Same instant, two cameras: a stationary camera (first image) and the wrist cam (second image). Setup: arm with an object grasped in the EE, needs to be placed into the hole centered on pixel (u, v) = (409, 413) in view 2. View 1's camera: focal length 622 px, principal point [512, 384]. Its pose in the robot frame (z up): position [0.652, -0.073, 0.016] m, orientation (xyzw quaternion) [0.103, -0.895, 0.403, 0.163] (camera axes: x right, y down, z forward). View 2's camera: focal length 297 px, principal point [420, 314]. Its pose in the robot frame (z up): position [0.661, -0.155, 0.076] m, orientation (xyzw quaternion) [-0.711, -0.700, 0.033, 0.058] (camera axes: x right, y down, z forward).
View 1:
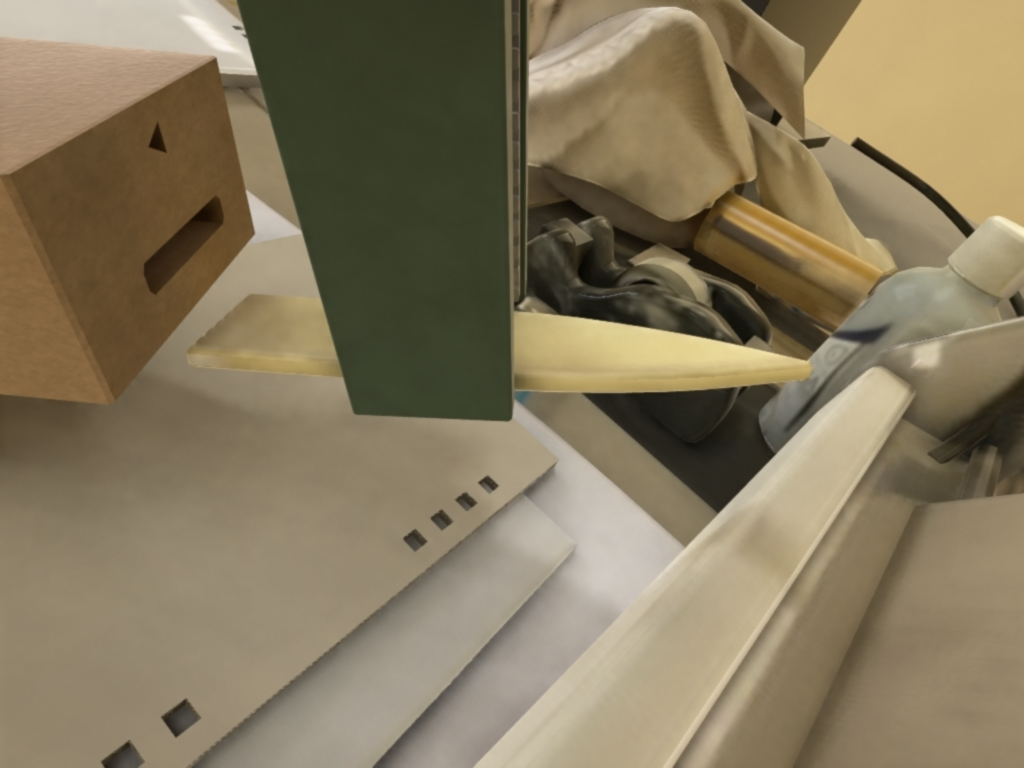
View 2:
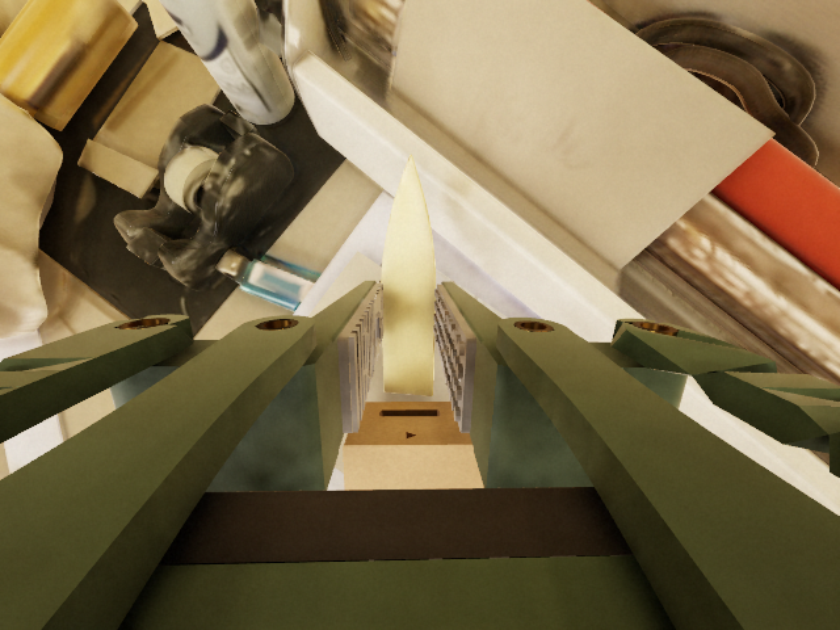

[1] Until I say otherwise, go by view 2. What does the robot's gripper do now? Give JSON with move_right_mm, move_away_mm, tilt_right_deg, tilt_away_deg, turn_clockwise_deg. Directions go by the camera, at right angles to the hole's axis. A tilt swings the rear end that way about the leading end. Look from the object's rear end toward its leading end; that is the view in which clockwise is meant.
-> {"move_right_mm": 0.7, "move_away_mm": -16.4, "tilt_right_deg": 0, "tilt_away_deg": 2, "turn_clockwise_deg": -9}
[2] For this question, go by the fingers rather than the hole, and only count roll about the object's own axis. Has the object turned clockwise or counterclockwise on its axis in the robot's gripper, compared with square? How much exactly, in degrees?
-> Clockwise, 10 degrees
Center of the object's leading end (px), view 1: [219, 327]
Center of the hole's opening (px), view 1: [187, 241]
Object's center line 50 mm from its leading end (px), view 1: [513, 348]
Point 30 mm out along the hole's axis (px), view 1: [384, 259]
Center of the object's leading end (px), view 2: [408, 393]
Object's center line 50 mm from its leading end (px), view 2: [408, 283]
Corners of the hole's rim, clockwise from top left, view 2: [380, 410], [439, 409], [440, 416], [378, 416]
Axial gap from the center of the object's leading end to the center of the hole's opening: 0.5 mm
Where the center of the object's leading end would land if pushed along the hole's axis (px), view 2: [408, 394]
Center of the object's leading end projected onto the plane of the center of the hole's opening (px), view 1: [216, 326]
